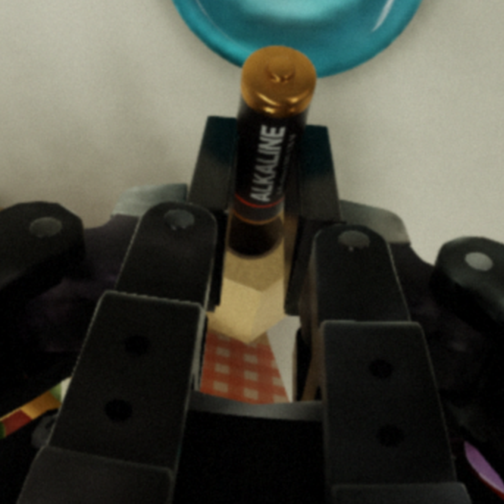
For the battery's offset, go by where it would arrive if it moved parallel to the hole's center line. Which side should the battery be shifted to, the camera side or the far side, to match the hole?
The far side, 7 mm.
